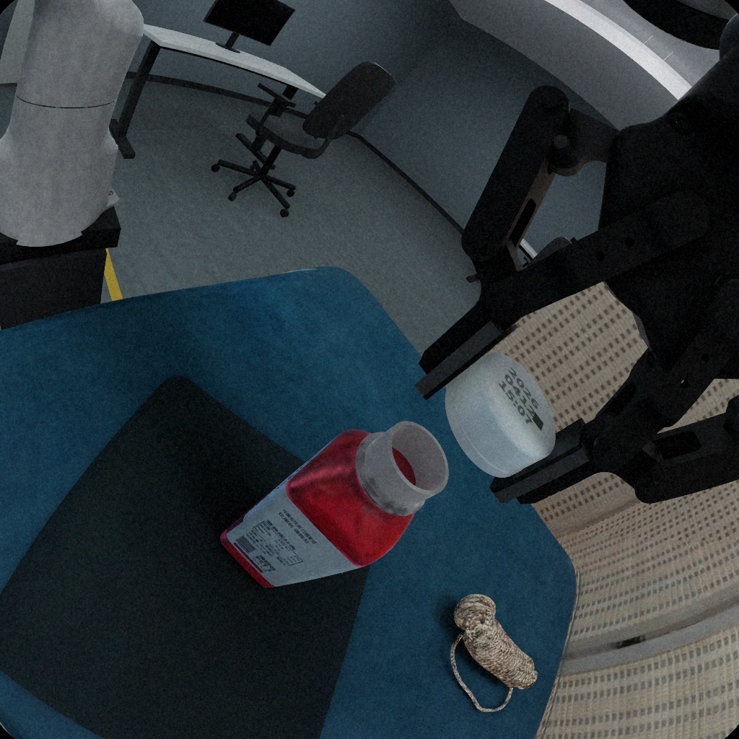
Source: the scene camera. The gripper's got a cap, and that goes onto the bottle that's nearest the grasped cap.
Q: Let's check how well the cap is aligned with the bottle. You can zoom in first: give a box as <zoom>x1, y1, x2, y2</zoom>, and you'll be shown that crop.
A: <zoom>310, 290, 570, 550</zoom>
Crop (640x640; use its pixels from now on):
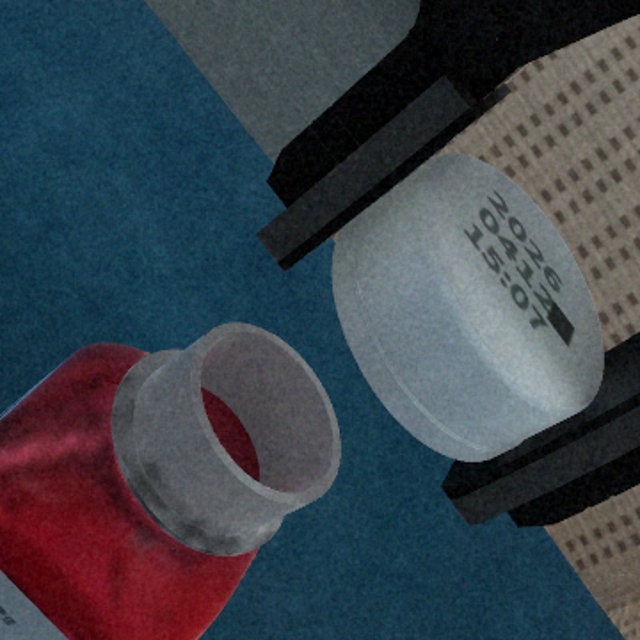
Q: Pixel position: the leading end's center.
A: (433, 330)
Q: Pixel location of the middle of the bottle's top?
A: (271, 409)
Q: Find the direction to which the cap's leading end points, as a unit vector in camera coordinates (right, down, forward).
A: [-0.53, 0.53, 0.66]
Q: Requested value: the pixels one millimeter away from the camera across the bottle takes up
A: 3.7
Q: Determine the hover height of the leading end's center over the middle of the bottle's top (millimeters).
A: 34 mm
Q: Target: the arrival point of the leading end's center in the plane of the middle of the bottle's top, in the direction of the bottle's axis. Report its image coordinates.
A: (272, 429)
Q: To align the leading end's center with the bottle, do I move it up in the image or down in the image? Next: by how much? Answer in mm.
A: Up, 3 mm
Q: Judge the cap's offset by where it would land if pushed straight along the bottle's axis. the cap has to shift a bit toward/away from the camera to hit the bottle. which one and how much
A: away, 2 mm
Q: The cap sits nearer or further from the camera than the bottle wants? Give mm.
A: Nearer, 2 mm.
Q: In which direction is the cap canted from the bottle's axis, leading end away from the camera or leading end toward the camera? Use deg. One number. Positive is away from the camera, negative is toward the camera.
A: 5.1
